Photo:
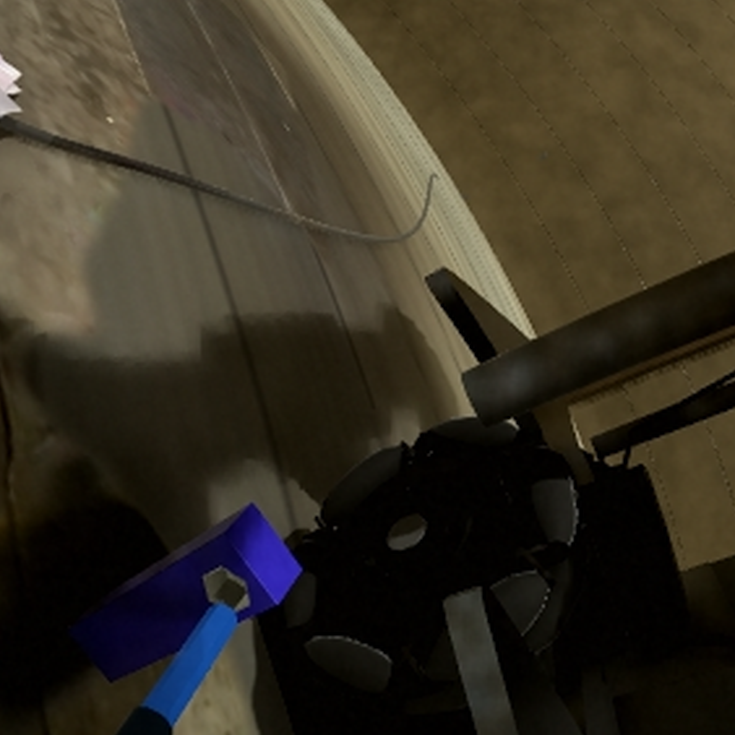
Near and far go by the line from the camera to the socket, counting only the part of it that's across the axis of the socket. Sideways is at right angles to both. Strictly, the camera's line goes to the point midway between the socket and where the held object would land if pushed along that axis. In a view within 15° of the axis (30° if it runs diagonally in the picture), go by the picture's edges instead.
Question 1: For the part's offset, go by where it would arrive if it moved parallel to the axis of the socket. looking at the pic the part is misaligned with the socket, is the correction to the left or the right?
to the left

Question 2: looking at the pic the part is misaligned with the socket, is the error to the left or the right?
to the right

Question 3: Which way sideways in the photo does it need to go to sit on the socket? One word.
left

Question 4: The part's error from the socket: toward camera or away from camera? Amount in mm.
Away from camera, 3.2 mm.

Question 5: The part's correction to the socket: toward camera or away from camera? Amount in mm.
Toward camera, 3.2 mm.

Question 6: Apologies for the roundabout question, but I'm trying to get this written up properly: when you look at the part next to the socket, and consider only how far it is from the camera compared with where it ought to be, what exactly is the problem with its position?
It's too far from the camera

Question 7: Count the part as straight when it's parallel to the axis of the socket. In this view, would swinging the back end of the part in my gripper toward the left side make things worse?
No

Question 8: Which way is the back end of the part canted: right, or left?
It's canted right.

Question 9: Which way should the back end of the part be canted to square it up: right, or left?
It should be canted left.
